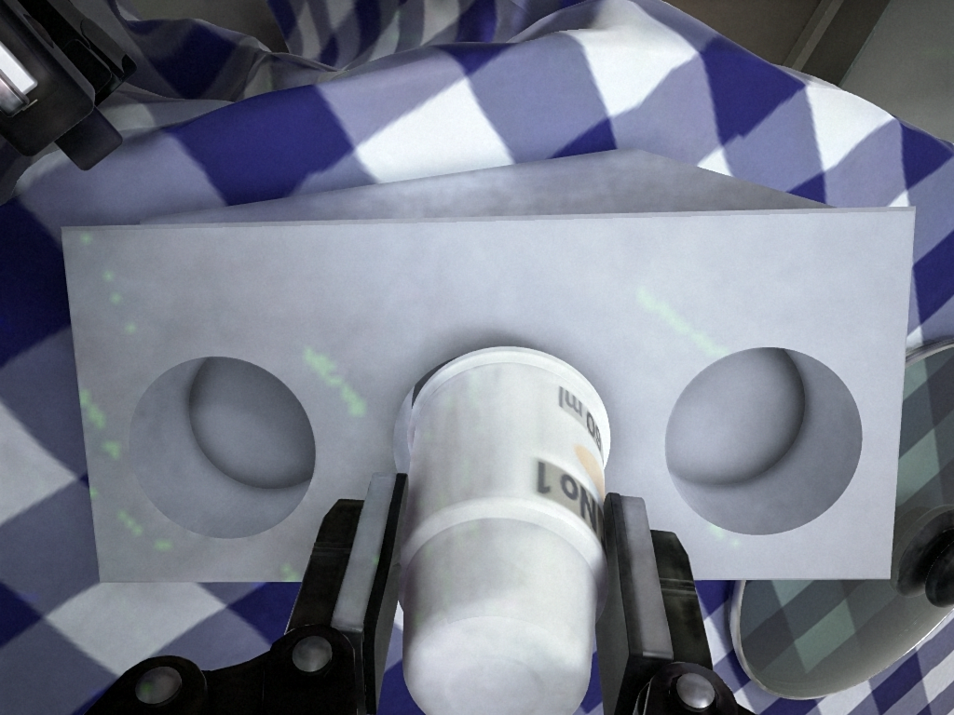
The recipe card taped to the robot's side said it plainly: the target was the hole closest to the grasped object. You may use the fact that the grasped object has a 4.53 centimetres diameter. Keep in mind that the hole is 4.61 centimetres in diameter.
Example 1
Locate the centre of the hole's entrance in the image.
(488, 446)

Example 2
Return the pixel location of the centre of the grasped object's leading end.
(508, 434)

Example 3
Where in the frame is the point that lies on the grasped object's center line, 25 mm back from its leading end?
(504, 501)

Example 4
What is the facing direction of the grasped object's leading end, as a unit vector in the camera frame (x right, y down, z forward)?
[0.06, -0.44, 0.89]

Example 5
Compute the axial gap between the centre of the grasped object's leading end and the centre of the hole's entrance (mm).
9.8 mm

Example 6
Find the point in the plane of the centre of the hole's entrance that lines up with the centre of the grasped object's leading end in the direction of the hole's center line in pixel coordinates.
(508, 424)

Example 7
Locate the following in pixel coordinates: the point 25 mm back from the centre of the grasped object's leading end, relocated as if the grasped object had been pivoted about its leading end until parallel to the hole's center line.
(508, 469)

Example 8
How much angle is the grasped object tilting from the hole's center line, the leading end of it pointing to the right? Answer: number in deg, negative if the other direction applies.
1

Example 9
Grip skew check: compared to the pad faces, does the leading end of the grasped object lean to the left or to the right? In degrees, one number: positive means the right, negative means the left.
0

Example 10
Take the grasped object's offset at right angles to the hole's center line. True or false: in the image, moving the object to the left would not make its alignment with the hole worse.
True

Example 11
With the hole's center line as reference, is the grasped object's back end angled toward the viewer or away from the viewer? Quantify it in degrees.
Away, 16°

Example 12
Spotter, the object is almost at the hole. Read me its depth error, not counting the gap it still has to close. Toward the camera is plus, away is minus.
+5.8 mm

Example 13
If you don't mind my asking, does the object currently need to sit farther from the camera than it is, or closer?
farther

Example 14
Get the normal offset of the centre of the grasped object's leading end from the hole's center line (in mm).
7.3 mm
